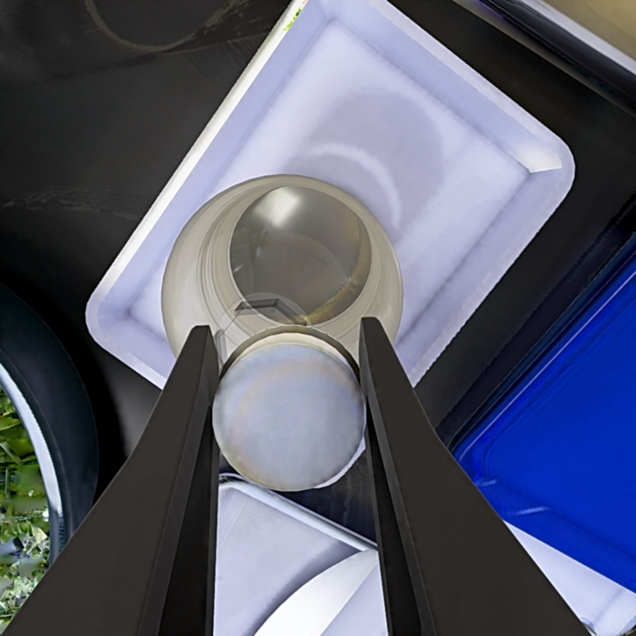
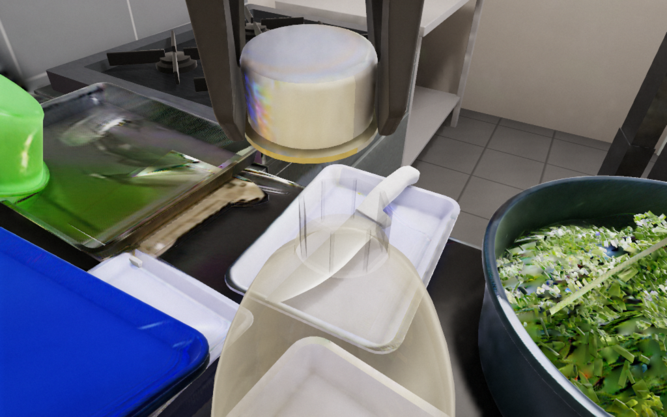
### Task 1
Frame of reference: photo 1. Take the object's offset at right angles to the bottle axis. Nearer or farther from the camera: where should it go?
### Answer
nearer

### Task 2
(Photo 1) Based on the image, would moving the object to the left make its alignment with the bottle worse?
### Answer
No

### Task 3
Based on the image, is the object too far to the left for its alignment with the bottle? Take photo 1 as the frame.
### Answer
No

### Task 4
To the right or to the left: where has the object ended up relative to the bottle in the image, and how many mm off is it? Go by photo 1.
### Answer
To the right, 10 mm

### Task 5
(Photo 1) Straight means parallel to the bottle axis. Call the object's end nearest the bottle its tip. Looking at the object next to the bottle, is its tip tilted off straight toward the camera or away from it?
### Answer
Its tip is tilted off away from the camera.

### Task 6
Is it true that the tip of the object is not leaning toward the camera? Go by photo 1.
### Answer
Yes

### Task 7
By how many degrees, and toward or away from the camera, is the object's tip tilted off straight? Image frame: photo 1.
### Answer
6 degrees, away from the camera.
